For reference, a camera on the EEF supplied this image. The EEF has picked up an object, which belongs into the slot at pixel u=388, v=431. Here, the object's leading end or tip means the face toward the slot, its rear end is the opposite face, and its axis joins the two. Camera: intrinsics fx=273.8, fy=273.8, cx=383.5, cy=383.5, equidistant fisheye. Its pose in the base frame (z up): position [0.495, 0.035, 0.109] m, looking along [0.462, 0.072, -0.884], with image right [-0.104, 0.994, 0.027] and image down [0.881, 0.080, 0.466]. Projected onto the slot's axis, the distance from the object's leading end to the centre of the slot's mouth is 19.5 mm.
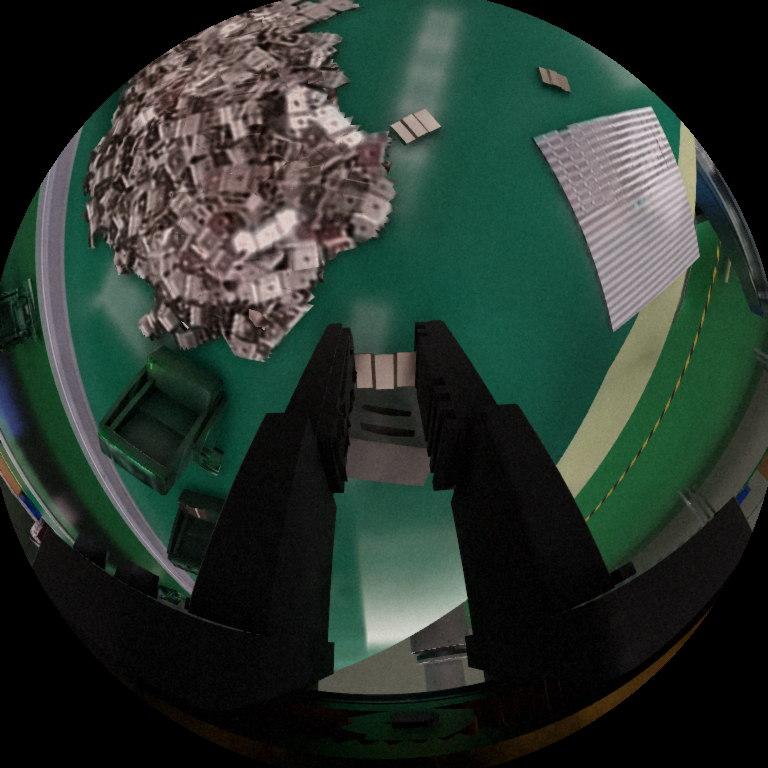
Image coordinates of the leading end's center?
[387, 385]

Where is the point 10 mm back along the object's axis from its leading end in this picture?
[386, 352]

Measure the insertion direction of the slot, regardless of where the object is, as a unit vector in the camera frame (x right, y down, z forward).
[-0.20, 0.87, 0.45]

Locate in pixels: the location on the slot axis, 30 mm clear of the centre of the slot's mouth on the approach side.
[411, 344]

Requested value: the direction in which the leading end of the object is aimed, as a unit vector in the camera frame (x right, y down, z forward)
[0.03, 0.83, 0.55]

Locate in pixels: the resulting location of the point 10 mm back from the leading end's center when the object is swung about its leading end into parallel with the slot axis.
[395, 351]

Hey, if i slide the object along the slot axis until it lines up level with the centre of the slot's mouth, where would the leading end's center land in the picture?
[374, 441]

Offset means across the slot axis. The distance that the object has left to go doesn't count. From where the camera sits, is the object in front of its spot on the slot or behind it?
in front

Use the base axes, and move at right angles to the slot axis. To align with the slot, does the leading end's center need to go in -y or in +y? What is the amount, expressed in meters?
+y, 0.0046 m

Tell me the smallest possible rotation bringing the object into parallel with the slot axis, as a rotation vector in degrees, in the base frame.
[-1, -6, -13]

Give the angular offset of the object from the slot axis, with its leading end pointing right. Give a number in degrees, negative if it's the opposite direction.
+12.2

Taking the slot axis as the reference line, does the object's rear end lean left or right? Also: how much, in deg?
left, 12.2°

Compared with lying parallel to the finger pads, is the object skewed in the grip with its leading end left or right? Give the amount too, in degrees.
0.0°

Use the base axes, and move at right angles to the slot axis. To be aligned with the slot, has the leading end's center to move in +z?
no

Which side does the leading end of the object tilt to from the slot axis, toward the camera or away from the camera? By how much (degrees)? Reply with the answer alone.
away, 8.2°

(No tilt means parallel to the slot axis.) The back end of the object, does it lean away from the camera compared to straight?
No
